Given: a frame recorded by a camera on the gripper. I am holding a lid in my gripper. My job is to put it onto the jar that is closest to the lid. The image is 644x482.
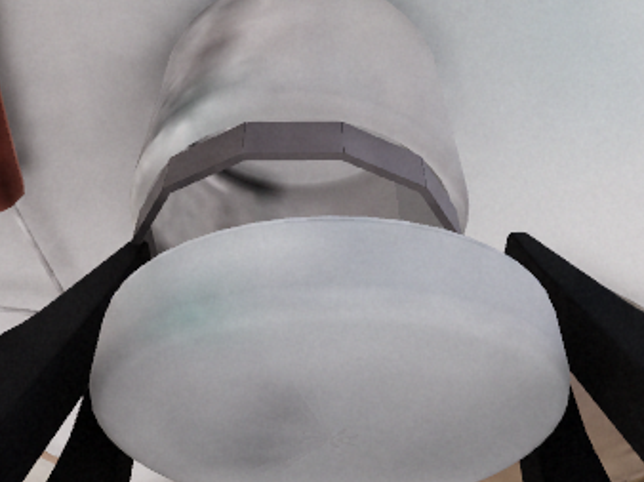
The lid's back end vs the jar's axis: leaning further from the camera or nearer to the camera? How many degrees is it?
Further, 1°
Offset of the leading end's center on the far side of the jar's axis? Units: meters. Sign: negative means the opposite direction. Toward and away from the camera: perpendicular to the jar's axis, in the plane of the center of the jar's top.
-0.0075
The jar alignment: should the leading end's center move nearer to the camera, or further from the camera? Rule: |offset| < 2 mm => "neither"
Further
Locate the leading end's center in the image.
(329, 367)
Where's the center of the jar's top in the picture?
(297, 273)
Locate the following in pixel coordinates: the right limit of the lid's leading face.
(549, 356)
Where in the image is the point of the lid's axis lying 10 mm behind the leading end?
(330, 432)
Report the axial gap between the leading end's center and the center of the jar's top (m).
0.0229 m
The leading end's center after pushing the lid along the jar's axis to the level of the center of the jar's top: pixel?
(327, 243)
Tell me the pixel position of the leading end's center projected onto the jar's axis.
(293, 393)
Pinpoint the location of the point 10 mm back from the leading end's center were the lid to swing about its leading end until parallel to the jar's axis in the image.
(330, 432)
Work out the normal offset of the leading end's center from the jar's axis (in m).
0.0090 m
